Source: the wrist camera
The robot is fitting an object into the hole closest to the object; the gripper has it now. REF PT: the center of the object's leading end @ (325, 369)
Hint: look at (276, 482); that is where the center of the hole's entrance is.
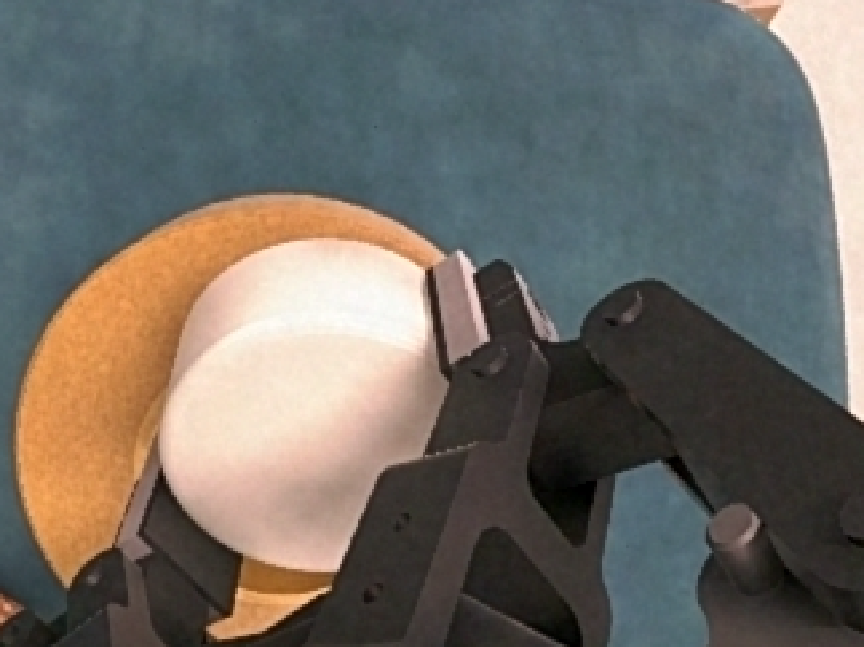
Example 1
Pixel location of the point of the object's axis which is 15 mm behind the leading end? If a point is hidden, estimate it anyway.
(325, 419)

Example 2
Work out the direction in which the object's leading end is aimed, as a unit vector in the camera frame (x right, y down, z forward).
[-0.06, -0.37, 0.93]

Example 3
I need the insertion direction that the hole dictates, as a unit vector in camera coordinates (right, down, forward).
[-0.05, -0.07, 1.00]

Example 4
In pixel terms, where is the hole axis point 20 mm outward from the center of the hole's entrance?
(269, 524)

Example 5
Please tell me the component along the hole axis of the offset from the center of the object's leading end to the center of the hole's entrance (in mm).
14.6

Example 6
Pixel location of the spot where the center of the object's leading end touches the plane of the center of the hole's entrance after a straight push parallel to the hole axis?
(326, 349)

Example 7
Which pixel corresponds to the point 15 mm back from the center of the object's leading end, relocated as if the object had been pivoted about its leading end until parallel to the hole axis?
(323, 395)

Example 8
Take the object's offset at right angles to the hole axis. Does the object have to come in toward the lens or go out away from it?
out

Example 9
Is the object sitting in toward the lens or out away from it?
in

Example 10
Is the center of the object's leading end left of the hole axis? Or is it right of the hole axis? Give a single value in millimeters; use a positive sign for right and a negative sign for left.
6.6

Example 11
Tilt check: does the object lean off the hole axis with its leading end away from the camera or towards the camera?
Towards

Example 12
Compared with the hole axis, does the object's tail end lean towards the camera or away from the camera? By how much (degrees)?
17 deg away

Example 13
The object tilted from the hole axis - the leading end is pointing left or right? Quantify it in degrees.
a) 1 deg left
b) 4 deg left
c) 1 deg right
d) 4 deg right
b

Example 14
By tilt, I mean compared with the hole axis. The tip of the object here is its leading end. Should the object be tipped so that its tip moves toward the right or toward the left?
Its tip should move toward the right.
